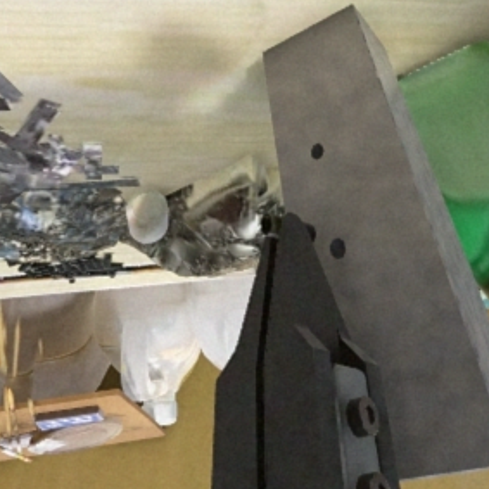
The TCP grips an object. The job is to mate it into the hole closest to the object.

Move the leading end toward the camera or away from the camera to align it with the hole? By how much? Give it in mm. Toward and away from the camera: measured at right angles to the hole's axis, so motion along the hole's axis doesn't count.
0 mm

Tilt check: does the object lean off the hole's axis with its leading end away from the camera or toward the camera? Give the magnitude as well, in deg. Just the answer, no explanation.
Toward, 7°

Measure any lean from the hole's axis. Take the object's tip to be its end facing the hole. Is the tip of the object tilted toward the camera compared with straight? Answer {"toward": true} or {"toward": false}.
{"toward": true}

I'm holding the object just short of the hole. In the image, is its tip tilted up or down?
Up

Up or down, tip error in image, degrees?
Up 10°
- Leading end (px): x=309, y=233
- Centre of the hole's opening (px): x=337, y=248
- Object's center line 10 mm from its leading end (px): x=284, y=228
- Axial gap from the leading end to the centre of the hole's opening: 17 mm
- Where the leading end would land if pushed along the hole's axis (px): x=338, y=248
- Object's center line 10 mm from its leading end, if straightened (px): x=290, y=223
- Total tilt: 12°
